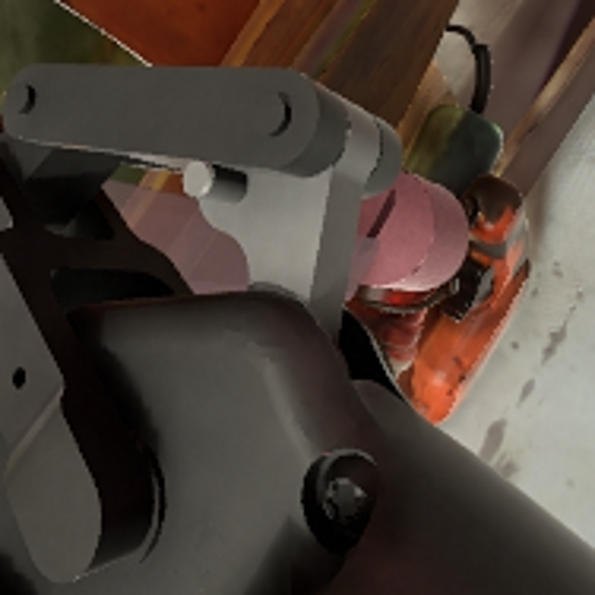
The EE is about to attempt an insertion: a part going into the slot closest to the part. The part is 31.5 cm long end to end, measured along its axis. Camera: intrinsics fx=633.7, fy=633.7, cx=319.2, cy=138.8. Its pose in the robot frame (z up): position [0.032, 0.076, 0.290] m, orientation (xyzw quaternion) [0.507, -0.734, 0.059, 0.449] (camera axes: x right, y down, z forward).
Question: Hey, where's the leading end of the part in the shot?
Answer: (364, 271)
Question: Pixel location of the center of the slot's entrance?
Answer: (378, 224)
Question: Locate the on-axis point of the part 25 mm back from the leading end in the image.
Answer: (338, 268)
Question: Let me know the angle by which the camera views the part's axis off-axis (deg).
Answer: 29
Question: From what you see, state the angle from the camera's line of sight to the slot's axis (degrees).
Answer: 29
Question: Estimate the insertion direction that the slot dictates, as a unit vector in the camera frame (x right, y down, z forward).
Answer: [0.54, 0.23, 0.81]
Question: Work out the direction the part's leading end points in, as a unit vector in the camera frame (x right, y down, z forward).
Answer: [0.54, 0.23, 0.81]
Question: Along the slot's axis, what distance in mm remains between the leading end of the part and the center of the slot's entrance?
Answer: Hard to tell at this size: roughly 0 to 9 mm. A closer look would help.
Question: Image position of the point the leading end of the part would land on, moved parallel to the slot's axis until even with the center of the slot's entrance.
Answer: (365, 271)
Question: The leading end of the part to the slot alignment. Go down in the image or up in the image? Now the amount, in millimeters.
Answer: 23.8 mm up
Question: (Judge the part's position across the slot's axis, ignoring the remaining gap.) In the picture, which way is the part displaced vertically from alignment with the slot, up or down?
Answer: Down
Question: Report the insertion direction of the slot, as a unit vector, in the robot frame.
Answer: [-0.71, -0.70, 0.00]
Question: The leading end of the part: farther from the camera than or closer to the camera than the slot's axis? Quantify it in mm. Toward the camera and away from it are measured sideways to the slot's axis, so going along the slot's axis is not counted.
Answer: 2.6 mm farther
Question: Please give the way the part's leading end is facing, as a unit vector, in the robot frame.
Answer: [-0.72, -0.70, -0.01]
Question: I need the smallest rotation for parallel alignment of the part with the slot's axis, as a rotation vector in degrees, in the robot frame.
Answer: [0, 0, 0]
